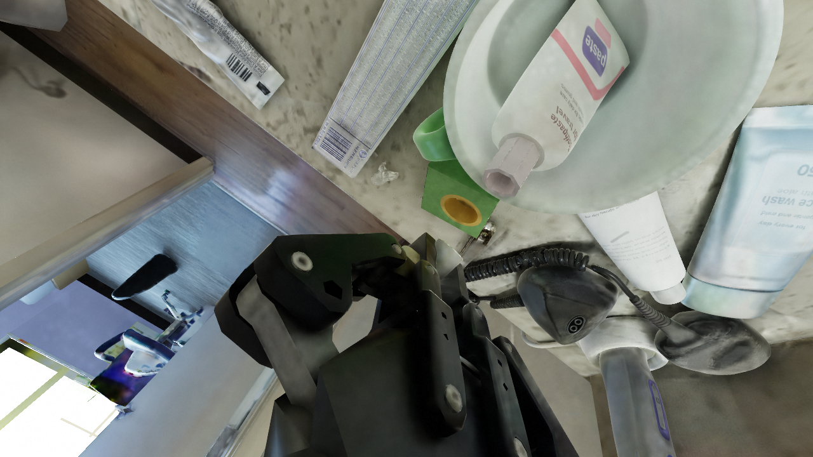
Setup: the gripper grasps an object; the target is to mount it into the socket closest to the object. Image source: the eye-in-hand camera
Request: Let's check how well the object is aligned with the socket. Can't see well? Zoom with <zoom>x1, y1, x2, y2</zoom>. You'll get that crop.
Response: <zoom>400, 180, 520, 300</zoom>
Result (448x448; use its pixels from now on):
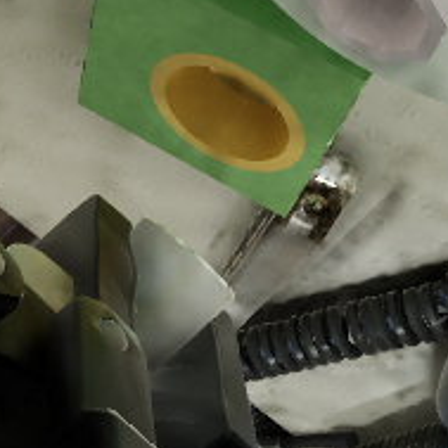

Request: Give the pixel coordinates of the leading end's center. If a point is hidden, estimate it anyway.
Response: [190, 255]

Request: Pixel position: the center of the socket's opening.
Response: [225, 114]

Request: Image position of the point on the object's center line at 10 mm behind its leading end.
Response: [143, 306]

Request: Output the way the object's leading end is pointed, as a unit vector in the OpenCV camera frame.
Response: [0.68, -0.73, 0.05]

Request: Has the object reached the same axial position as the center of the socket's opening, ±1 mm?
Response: No

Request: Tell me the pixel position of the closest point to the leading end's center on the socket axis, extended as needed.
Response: [150, 232]

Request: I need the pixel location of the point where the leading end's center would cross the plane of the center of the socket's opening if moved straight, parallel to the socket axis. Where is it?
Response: [263, 134]

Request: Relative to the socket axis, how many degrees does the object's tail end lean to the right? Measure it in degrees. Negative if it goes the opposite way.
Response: -11

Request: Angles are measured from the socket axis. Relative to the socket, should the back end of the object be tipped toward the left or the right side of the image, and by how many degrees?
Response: Toward the right side, 11 degrees

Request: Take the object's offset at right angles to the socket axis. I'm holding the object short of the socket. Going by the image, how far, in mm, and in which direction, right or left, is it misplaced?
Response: 7 mm, right

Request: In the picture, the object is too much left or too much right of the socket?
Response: Too much right

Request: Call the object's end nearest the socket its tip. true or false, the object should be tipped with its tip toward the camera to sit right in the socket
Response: false

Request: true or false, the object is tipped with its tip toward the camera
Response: true
